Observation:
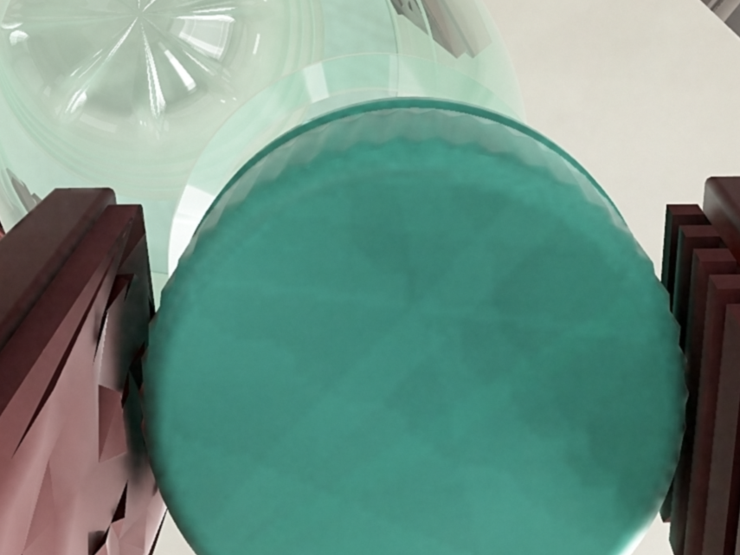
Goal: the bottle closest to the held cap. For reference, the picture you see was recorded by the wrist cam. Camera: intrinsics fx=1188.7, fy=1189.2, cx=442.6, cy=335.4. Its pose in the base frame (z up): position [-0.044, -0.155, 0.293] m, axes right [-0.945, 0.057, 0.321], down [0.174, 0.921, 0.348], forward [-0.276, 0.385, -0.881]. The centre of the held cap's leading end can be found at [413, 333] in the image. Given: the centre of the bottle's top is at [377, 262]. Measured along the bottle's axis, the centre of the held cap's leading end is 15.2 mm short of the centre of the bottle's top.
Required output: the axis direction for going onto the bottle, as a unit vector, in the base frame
[0.00, 0.00, -1.00]
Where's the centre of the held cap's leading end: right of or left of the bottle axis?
left
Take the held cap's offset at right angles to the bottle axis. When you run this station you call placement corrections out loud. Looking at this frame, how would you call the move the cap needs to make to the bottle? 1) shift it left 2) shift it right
2
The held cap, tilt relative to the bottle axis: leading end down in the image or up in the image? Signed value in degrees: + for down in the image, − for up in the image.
4
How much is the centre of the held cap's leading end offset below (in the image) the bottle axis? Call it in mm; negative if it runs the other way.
0.4
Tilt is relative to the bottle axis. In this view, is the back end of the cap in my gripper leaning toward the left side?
Yes
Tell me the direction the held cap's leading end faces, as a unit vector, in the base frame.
[-0.28, 0.09, -0.96]
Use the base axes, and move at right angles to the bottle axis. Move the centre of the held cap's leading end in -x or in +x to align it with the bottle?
-x
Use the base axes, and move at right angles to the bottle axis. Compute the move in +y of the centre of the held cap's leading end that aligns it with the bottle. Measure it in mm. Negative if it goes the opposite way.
-0.3
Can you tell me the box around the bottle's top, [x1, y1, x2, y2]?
[169, 55, 564, 448]
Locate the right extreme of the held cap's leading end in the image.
[646, 326]
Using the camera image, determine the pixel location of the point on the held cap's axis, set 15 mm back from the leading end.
[416, 409]
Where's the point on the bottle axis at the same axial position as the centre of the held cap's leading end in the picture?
[436, 325]
